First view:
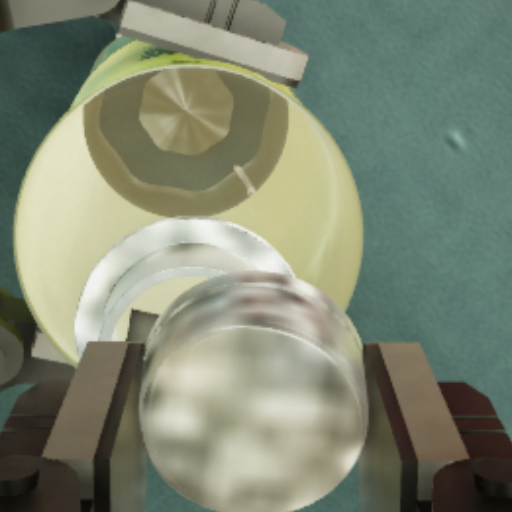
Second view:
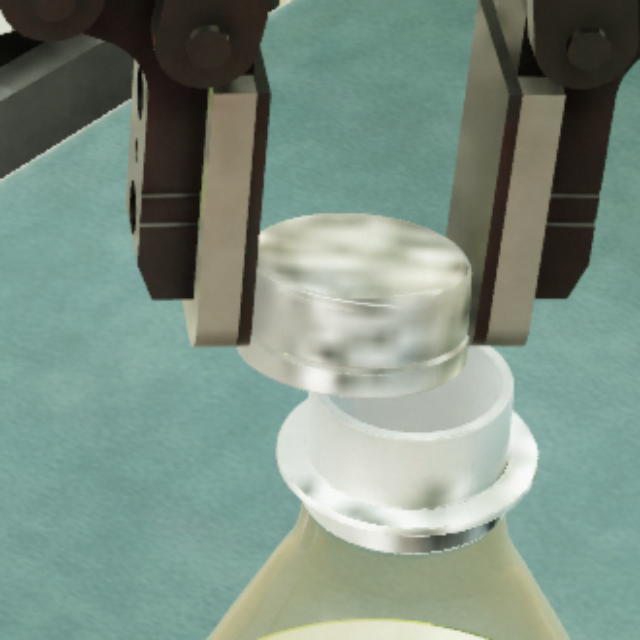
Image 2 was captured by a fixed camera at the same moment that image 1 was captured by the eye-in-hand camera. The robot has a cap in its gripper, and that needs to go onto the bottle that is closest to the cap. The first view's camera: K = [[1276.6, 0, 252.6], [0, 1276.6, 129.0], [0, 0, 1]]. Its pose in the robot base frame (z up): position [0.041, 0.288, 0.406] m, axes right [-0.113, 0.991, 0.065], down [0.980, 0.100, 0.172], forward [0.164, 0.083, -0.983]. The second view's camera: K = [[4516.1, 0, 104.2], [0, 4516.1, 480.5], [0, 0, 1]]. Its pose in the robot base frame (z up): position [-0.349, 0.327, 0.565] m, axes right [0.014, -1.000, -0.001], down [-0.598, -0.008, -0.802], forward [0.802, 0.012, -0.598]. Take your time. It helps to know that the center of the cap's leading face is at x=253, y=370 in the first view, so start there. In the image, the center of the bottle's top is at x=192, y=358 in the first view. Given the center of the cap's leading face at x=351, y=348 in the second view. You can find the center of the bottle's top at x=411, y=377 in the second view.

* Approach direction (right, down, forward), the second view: [0.00, 0.80, 0.60]
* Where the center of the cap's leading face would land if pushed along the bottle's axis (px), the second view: x=349, y=381
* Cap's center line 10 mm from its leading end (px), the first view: x=253, y=413
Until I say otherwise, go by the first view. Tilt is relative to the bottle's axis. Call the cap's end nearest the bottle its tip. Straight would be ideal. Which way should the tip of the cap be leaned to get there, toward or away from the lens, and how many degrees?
Away from the lens, 9°
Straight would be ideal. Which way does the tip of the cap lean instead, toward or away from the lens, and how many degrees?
Toward the lens, 9°
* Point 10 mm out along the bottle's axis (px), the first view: x=194, y=386
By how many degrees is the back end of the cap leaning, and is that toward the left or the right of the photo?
5°, toward the left.
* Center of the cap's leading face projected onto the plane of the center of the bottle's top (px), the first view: x=251, y=356
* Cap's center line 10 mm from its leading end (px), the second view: x=357, y=272
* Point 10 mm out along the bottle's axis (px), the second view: x=415, y=309
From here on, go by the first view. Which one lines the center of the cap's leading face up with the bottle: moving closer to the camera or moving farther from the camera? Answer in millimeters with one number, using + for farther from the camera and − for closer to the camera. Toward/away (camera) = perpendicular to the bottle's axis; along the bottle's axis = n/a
-0.8
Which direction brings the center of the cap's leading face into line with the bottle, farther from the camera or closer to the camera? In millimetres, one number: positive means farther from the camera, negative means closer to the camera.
-0.8
